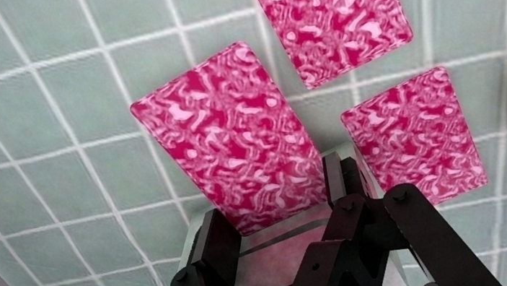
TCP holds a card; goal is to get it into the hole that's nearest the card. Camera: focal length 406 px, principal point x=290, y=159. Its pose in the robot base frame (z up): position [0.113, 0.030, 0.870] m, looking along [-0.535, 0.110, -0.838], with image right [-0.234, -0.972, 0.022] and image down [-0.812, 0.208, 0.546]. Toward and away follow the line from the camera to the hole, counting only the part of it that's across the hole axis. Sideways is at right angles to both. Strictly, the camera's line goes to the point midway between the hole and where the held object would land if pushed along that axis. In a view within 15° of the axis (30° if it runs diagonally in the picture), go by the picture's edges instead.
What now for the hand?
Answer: Swing the card's tail end 2.4° away from the viewer, pivoting on its leading end. Shift the card 15 mm to the left and 5 mm toward the viewer. Then slide it straight in.

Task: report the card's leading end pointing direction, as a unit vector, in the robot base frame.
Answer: [-0.96, -0.27, -0.05]

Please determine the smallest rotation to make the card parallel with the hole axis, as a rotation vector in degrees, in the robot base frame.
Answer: [-1, 3, -1]

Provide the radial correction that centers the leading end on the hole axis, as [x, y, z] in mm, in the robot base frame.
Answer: [-2.9, 11.0, 10.7]

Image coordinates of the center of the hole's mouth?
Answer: x=272, y=240

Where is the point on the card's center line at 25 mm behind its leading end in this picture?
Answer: x=266, y=182

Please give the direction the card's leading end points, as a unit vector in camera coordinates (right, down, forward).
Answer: [0.48, 0.70, 0.53]

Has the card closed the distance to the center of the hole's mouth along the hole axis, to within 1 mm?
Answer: Yes

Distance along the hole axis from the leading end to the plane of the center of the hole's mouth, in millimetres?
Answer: 0 mm

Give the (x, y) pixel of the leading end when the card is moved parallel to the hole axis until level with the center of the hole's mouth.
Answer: x=293, y=216

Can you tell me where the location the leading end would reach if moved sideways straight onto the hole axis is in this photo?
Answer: x=272, y=240
